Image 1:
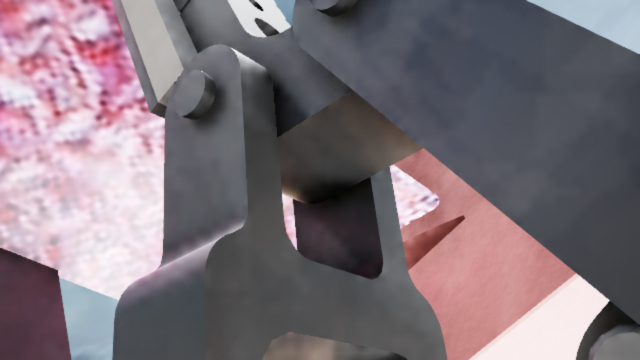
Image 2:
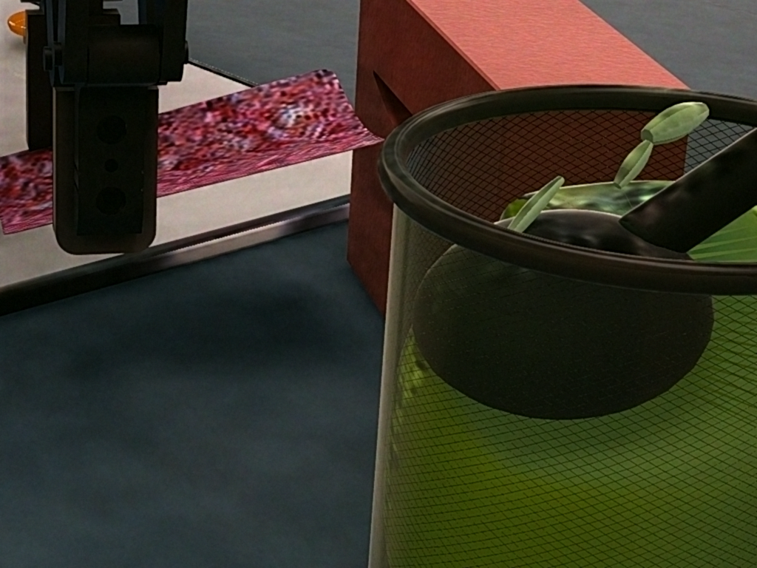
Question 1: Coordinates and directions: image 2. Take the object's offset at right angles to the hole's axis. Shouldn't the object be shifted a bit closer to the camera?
Yes

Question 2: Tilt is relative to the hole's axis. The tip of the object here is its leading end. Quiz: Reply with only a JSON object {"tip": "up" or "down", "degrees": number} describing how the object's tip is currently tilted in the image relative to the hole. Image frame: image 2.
{"tip": "up", "degrees": 12}

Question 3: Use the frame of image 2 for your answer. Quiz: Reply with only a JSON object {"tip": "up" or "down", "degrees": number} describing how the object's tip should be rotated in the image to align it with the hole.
{"tip": "down", "degrees": 12}

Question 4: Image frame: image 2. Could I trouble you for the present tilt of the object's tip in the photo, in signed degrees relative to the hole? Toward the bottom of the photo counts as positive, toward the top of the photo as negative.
-12°

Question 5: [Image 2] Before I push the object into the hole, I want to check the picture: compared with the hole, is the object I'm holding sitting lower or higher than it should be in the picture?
higher

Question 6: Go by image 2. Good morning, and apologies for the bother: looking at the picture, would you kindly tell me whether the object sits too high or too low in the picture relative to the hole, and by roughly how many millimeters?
Too high, by 2.7 mm

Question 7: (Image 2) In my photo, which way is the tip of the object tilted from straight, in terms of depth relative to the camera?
Toward the camera

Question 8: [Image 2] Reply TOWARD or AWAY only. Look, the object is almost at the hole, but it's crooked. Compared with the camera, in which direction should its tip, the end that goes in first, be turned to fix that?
AWAY
